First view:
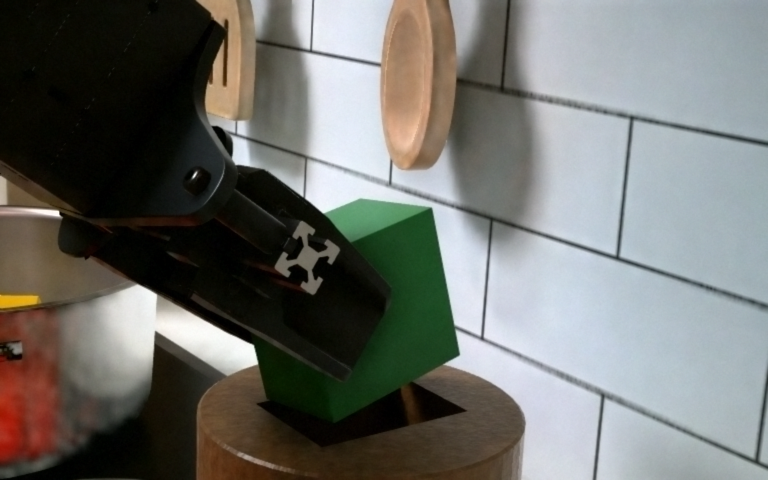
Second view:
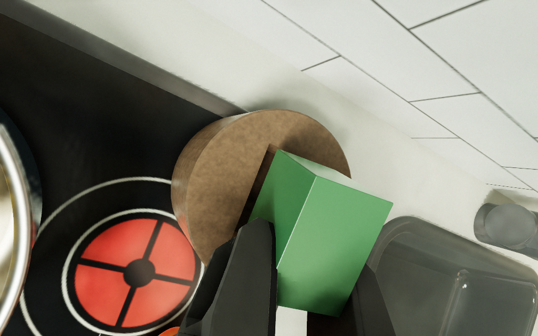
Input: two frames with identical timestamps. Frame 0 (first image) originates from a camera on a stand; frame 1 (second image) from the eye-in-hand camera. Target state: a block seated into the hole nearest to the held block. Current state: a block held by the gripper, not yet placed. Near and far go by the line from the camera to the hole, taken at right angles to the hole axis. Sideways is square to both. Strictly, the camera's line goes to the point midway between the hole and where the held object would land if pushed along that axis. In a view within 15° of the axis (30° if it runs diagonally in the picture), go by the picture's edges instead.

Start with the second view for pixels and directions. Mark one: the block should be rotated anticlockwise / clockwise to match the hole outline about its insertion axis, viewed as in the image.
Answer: clockwise

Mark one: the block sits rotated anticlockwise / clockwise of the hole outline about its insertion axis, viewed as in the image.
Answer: anticlockwise

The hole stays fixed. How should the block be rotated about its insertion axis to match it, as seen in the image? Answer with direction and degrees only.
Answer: clockwise 4 degrees

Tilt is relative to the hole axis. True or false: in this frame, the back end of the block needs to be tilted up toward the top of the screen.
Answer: True

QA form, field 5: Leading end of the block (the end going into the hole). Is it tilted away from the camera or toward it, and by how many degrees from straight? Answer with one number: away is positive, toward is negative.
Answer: 6°

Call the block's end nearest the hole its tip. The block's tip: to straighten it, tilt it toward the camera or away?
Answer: Toward, by 6°.
